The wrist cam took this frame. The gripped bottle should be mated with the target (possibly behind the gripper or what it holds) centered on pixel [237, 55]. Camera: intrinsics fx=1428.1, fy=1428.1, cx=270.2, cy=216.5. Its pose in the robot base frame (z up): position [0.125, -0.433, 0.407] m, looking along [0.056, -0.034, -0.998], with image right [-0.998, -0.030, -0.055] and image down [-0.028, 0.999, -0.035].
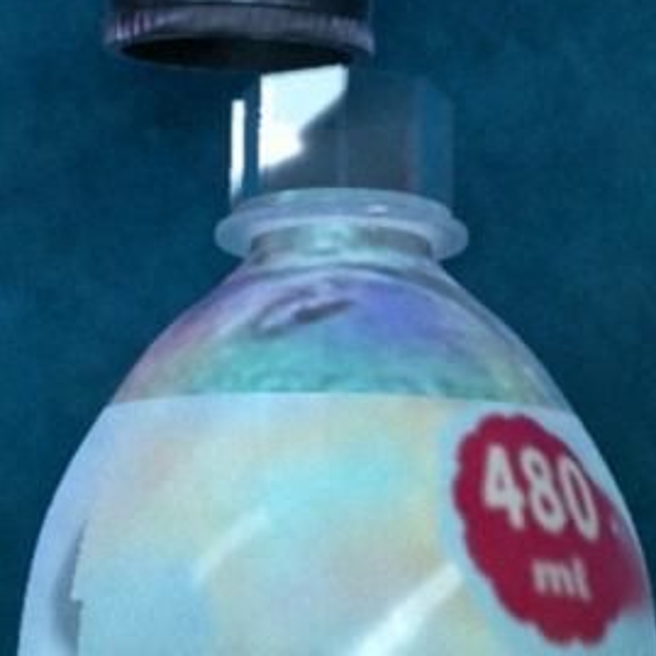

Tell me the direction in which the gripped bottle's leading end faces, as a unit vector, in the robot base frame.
[0.02, -0.98, -0.20]
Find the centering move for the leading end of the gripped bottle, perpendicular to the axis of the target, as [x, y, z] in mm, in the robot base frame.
[12.2, 0.0, 5.2]
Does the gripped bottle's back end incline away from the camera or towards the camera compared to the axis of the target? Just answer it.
towards
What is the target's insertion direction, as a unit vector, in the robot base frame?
[0.00, -1.00, 0.00]
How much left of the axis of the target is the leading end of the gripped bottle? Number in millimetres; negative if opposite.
-12.4
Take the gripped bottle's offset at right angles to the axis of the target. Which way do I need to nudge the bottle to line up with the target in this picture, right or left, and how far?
Left, 12.4 mm
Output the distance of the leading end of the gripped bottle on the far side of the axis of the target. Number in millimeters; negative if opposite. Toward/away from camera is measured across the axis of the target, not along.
4.6
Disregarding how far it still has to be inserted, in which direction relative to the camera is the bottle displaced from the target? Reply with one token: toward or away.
away
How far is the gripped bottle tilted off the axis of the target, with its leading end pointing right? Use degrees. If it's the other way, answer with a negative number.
0
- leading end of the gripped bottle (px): [342, 102]
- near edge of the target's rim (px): [233, 36]
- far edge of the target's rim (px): [241, 70]
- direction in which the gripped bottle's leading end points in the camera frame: [0.02, -0.97, 0.24]
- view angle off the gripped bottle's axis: 72°
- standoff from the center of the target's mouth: 4.6 mm
